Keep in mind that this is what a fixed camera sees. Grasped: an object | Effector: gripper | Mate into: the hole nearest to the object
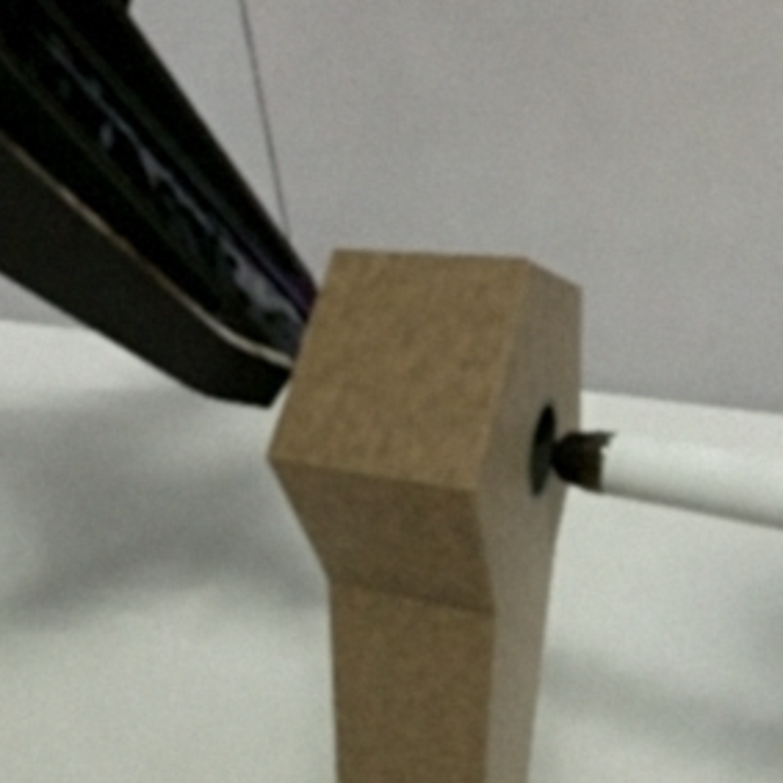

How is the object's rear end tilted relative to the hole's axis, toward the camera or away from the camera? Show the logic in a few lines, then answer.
If it were straight, the object would be seen about 77° from end-on
It's seen about 67° from end-on
Its rear end leans 77 - 67 = 10° toward the camera, so its leading end points away from the camera
=> toward

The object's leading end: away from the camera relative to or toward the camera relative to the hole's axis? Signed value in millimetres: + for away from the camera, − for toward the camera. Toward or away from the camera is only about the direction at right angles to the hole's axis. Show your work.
Leading end at (553, 454), hole at (543, 450)
Gap along the axis ≈ 0.4 mm
Pushed straight in, it lands at (550, 453)
Its miss has a component of 7.4 px away from the camera
Scale that way ≈ 1.71 px/mm
Offset = 7.4 / 1.71 = 4.3 mm
=> 4.3
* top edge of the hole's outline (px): (550, 403)
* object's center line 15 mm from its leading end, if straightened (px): (659, 469)
